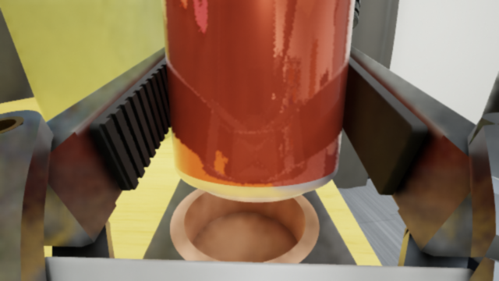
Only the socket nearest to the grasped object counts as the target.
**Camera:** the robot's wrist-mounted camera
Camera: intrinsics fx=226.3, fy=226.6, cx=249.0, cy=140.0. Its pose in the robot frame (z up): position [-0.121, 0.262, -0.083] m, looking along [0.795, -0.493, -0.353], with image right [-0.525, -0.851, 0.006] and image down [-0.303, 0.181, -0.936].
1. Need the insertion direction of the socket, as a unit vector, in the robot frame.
[0.00, 0.00, -1.00]
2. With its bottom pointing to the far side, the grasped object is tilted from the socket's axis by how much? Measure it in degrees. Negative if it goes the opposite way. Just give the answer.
-7
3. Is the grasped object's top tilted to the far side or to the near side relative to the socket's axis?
far side
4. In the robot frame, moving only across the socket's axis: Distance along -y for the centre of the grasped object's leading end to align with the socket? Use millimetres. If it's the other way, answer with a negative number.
6.5
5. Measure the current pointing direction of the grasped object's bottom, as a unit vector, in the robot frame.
[-0.11, 0.07, -0.99]
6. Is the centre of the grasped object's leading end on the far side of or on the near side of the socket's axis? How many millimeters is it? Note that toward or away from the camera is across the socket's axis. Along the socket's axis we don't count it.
19.9 mm to the near side
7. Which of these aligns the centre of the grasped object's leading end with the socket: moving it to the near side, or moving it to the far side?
far side
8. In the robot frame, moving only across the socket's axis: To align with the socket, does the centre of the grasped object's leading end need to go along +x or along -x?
+x
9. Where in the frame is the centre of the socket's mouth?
[245, 213]
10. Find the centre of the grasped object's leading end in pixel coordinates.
[255, 175]
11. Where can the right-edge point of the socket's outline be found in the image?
[304, 213]
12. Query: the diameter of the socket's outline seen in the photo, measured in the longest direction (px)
122
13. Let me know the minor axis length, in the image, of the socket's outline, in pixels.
82
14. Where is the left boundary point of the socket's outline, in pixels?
[186, 212]
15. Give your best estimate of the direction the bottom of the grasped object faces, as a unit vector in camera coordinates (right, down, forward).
[-0.01, 0.97, 0.23]
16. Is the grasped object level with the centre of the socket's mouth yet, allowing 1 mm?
no
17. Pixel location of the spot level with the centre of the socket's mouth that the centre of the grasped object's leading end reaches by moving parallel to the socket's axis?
[254, 240]
